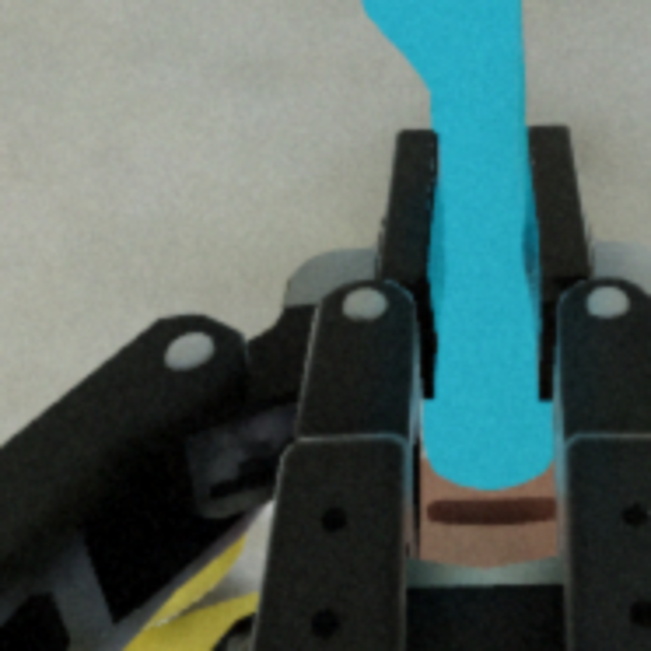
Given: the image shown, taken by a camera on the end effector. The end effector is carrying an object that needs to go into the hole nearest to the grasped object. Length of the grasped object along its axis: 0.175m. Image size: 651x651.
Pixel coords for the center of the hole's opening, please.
[495, 511]
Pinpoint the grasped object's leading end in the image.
[491, 480]
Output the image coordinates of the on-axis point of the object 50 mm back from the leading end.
[484, 294]
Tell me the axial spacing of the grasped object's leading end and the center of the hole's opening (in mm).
5 mm
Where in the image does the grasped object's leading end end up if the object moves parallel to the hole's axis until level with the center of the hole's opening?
[492, 500]
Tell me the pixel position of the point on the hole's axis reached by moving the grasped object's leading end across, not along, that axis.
[494, 491]
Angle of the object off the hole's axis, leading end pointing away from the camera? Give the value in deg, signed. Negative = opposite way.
+14
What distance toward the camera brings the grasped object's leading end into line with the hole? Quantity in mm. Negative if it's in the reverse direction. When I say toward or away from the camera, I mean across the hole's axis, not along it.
+3
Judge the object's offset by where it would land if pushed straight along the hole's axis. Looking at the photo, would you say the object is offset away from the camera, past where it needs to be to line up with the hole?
Yes
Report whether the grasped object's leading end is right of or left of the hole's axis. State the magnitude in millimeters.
Left, 1 mm
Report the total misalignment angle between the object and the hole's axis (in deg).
14°
